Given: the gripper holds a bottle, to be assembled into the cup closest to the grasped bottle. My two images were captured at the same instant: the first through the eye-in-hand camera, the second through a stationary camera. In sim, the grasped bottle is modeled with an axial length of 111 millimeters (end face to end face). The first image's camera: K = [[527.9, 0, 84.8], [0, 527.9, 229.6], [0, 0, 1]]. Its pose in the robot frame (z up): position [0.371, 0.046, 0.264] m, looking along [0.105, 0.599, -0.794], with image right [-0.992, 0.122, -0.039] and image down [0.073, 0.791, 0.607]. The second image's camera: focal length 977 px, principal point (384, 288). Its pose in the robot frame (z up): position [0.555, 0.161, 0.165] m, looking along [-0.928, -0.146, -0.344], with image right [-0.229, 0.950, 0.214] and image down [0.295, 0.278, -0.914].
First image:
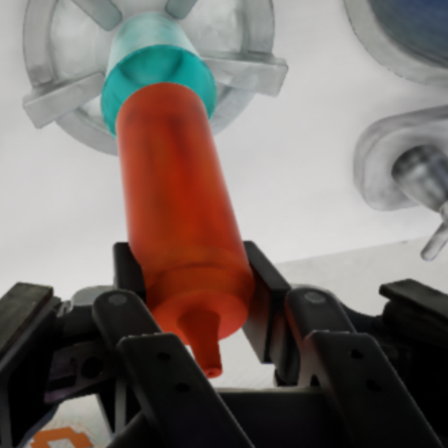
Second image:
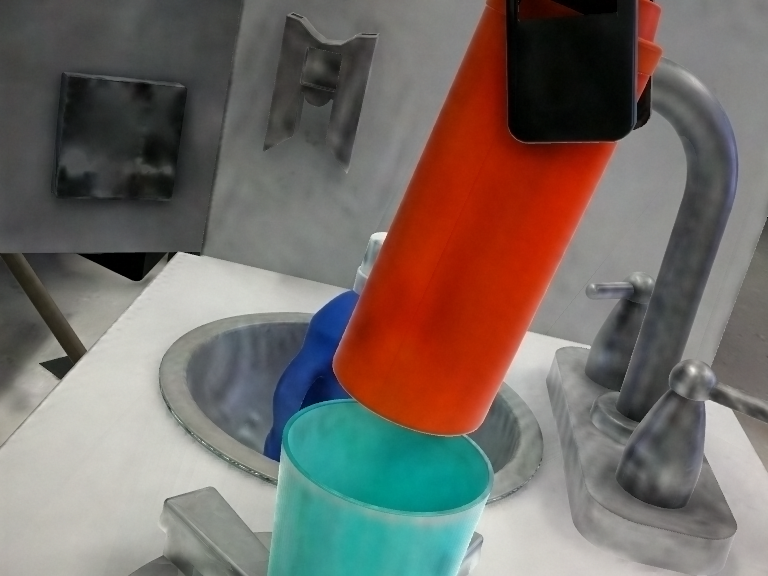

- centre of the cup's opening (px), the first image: (158, 103)
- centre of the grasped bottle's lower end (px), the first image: (160, 121)
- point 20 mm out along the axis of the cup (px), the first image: (161, 124)
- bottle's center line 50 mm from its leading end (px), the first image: (177, 206)
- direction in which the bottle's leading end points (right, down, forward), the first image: [-0.01, -0.71, 0.70]
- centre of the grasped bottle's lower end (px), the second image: (406, 391)
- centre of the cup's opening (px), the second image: (389, 451)
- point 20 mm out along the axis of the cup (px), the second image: (408, 373)
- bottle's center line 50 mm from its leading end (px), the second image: (495, 185)
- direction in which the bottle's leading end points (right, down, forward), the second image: [-0.35, 0.88, 0.33]
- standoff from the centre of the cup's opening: 15.7 mm
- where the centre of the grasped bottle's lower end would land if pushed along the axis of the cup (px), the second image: (391, 452)
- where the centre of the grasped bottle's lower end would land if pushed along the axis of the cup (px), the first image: (157, 104)
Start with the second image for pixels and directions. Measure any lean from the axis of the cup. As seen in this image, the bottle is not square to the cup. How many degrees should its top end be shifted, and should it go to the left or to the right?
8.2 degrees, to the left
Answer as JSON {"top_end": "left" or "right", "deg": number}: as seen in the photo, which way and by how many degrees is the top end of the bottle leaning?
{"top_end": "right", "deg": 8.2}
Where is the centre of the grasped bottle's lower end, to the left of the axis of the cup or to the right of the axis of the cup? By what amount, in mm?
right, 0.5 mm
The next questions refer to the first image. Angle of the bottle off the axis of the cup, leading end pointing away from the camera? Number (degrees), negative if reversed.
-8.2
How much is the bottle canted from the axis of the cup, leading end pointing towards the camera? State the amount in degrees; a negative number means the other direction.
8.2
